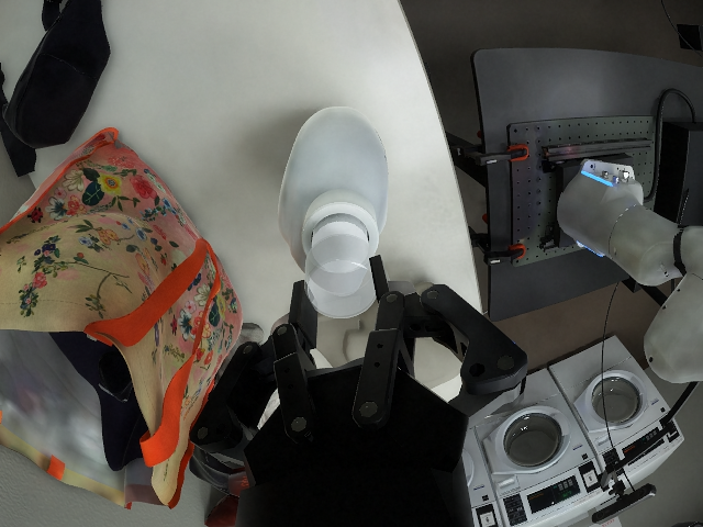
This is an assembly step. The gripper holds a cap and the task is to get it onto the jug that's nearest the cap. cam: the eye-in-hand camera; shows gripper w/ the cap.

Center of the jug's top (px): (340, 247)
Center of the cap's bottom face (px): (341, 265)
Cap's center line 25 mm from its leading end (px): (342, 289)
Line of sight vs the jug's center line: 28°
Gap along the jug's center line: 24 mm
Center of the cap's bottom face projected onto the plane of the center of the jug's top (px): (340, 247)
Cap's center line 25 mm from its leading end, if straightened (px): (341, 288)
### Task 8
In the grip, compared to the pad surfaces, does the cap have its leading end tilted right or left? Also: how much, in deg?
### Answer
0°
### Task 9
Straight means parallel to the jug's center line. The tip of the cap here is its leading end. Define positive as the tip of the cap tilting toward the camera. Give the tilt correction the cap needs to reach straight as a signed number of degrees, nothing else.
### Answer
-3
